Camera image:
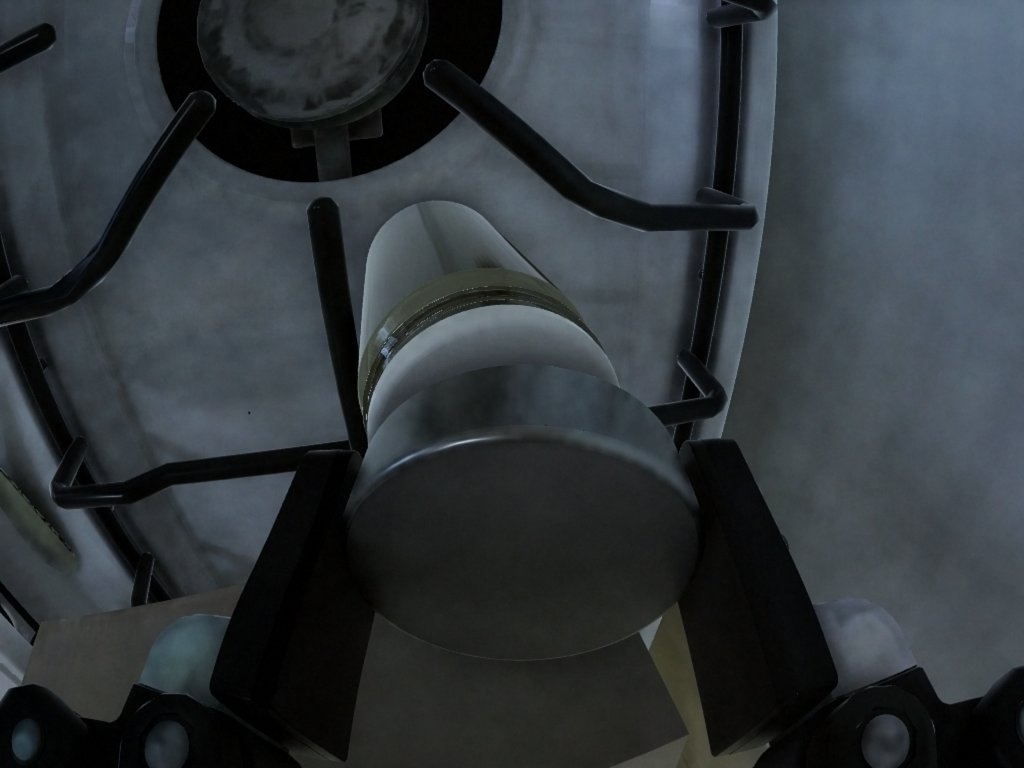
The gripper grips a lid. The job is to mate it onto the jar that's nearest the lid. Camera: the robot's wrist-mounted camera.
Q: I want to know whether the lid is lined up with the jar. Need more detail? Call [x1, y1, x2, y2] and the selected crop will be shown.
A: [180, 198, 750, 768]
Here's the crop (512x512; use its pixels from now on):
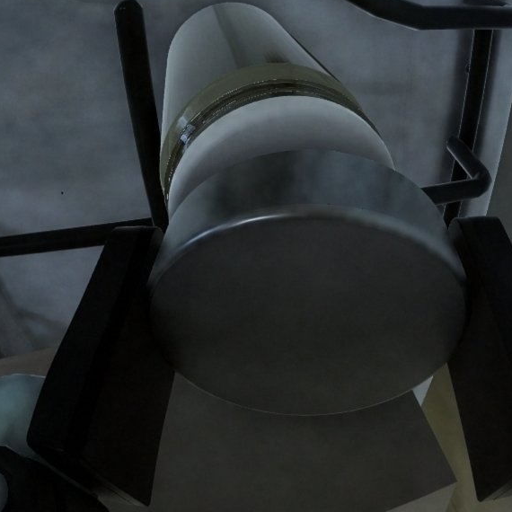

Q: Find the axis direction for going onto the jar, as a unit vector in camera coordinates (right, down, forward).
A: [-0.25, -0.49, 0.83]

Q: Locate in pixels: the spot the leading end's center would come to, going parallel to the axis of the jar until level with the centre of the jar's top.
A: (292, 237)

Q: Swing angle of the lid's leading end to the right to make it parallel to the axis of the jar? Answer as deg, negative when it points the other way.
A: -14

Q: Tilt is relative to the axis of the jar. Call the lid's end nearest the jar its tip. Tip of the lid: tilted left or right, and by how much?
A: Right by 14°

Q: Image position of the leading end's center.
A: (307, 275)

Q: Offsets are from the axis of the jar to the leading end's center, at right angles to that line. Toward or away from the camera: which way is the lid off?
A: Away from the camera

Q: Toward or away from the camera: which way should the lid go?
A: Toward the camera

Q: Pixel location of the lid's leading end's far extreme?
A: (337, 354)

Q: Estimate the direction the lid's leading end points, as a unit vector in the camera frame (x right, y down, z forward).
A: [0.01, -0.51, 0.86]

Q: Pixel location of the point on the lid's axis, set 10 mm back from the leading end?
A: (307, 326)

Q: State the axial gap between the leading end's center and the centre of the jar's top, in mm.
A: 9.7 mm

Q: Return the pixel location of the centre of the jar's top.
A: (289, 217)

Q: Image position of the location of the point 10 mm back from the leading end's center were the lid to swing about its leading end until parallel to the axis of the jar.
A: (326, 324)

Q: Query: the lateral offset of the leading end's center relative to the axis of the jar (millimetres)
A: 4.2 mm
